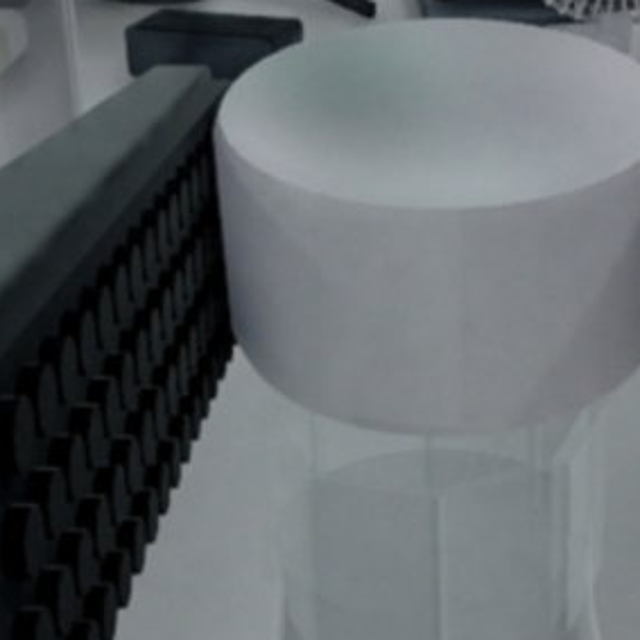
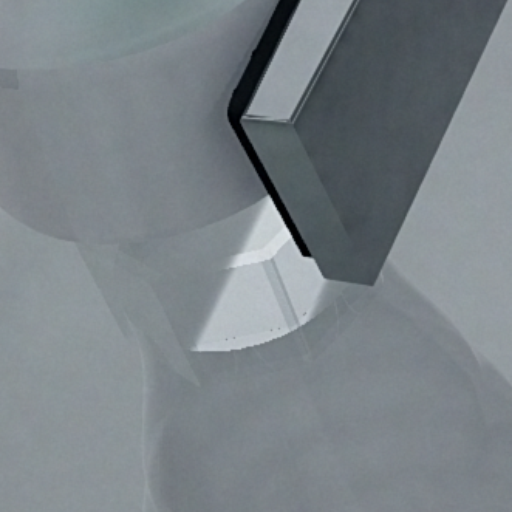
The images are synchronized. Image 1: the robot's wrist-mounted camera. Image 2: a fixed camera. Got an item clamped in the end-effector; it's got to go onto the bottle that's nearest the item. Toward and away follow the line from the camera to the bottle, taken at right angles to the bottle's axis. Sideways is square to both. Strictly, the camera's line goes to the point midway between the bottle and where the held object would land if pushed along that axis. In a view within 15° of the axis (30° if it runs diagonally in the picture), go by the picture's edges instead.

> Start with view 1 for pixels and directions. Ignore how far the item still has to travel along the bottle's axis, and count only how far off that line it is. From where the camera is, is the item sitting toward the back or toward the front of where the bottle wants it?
back

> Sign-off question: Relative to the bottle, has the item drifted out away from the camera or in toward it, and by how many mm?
Out away from the camera, 1.7 mm

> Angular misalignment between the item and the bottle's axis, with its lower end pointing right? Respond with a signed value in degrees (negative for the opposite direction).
0

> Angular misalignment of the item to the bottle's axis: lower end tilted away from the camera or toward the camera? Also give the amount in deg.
away, 7°

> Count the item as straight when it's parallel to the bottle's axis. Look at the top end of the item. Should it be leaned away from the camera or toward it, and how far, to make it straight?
Away from the camera, 7 degrees
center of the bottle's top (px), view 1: (427, 407)
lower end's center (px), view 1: (447, 323)
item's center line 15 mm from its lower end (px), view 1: (445, 147)
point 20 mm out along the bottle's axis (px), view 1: (423, 163)
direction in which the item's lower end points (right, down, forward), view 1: [0.01, 0.83, 0.56]
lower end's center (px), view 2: (166, 130)
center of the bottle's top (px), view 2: (210, 166)
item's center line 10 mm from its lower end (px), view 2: (136, 39)
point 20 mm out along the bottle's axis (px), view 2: (140, 6)
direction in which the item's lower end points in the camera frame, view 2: [0.19, 0.79, 0.58]
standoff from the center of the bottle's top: 6.4 mm
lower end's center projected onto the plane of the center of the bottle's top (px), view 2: (188, 177)
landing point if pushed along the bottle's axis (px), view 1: (448, 397)
